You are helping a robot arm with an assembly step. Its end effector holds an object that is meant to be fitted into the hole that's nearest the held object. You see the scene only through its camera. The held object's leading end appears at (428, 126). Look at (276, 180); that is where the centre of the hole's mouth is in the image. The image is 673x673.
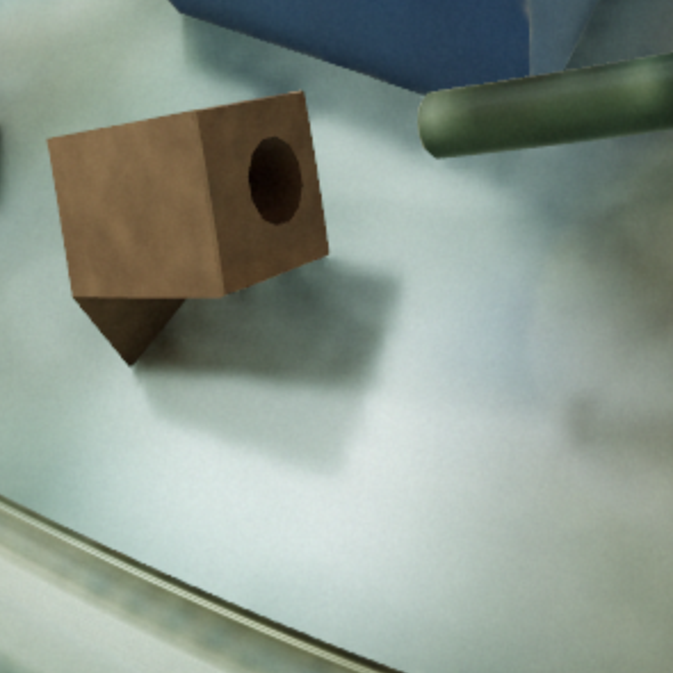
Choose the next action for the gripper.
Swing the object's tail end 4 degrees towards the camera, pivoting on its leading end. Shift the object 4.2 mm down in the image and 5.7 mm away from the camera. Then push it straight in.

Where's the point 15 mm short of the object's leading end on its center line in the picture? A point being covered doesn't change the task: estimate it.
(539, 110)

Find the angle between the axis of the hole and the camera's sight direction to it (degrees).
53

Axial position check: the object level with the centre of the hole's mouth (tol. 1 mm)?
no

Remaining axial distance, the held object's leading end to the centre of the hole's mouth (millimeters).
29.6 mm

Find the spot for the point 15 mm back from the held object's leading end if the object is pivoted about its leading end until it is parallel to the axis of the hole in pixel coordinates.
(535, 107)

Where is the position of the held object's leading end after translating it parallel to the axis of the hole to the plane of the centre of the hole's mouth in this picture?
(249, 154)
